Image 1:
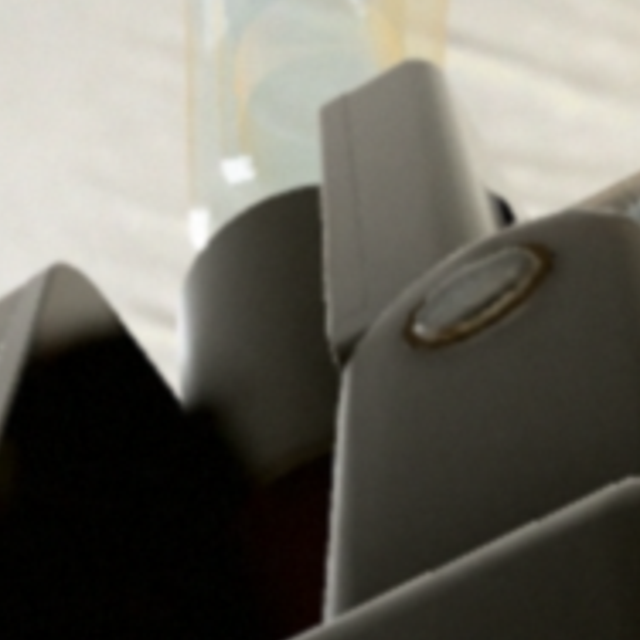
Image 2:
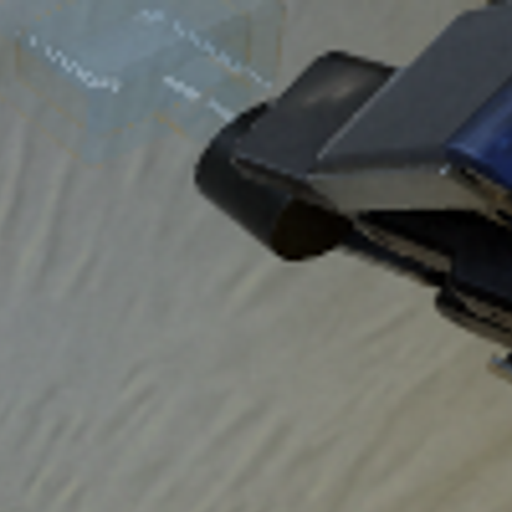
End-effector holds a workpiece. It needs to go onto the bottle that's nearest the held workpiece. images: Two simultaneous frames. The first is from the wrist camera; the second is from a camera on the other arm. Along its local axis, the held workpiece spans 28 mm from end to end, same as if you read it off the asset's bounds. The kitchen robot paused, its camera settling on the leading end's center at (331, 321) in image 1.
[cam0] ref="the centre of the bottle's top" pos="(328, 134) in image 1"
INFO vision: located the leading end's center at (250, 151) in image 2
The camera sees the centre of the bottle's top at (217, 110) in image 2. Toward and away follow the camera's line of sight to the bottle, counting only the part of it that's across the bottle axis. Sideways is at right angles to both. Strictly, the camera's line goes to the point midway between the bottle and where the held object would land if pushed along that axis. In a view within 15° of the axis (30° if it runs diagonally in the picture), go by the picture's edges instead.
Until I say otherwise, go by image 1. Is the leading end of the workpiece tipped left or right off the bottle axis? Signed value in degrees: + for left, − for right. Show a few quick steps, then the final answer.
Leading end at (331, 321)
10 mm back along its center line: (349, 408)
If it were straight, that would be at (343, 408)
The difference has a component of 6.0 px right
At about 17.31 px/mm, that's 6.0 / 17.31 = 0.3 mm
Its back end leans asin(0.3 / 10) = 2° that way, so its leading end points left
Answer: 2

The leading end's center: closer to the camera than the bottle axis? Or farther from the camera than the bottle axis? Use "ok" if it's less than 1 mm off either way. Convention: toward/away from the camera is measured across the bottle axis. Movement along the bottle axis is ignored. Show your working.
Image 1: leading end at (331, 321), bottle at (328, 134)
Image 2: leading end at (250, 151), bottle at (217, 110)
Let g be the gap along the axis, d the offset away from image 1's camera, and s the offset to the right in image 1
s ≈ -1.5 mm
In image 1 it looks 11.5 mm out along the axis: 0.43 g + 0.9 d + 0.01 s = 11.5
In image 2 it looks 10.2 mm out along the axis: 0.64 g - 0.39 d + 0.66 s = 10.2
Solving: g = 19.6 mm, d = 3.4 mm
Answer: farther

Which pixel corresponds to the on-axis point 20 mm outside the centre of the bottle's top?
(349, 274)

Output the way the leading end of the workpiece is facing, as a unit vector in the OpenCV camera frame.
[-0.11, -0.53, 0.84]

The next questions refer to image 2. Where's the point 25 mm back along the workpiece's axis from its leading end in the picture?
(322, 205)

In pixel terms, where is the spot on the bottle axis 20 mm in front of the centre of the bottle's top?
(272, 147)

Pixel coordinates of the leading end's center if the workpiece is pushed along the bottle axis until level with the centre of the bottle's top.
(197, 114)

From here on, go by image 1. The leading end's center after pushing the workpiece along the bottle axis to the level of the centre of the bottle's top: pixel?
(313, 181)

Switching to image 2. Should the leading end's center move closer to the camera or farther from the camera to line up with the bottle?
farther

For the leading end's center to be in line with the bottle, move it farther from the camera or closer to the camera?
farther
